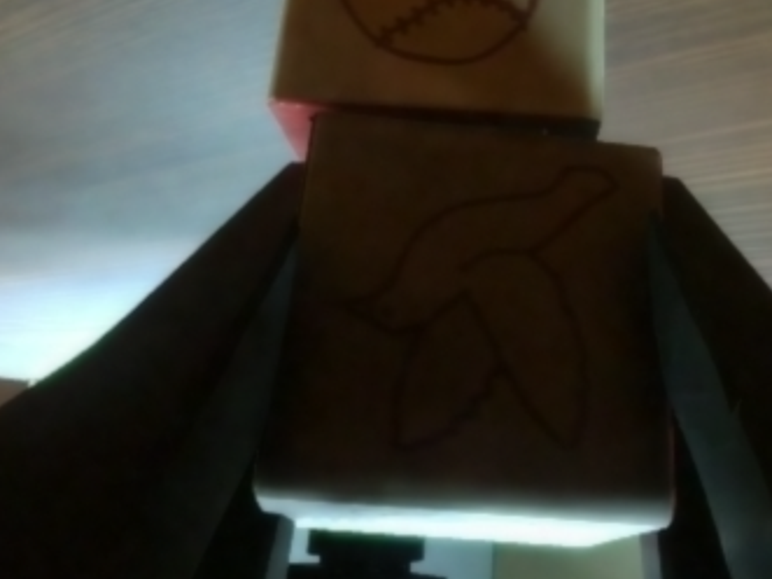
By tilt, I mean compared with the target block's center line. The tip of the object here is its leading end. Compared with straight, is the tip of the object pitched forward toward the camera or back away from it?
The tip is pitched back away from the camera.
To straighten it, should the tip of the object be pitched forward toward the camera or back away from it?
The tip should be pitched forward toward the camera.
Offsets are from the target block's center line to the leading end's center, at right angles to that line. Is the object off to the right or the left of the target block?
It's off to the right.
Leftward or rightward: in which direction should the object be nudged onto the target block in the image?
Leftward
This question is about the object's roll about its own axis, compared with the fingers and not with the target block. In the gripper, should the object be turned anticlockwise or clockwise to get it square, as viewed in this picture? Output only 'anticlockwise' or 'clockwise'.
anticlockwise
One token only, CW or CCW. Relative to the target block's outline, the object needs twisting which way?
CCW
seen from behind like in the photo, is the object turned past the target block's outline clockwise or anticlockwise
clockwise
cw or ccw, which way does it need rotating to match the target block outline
ccw
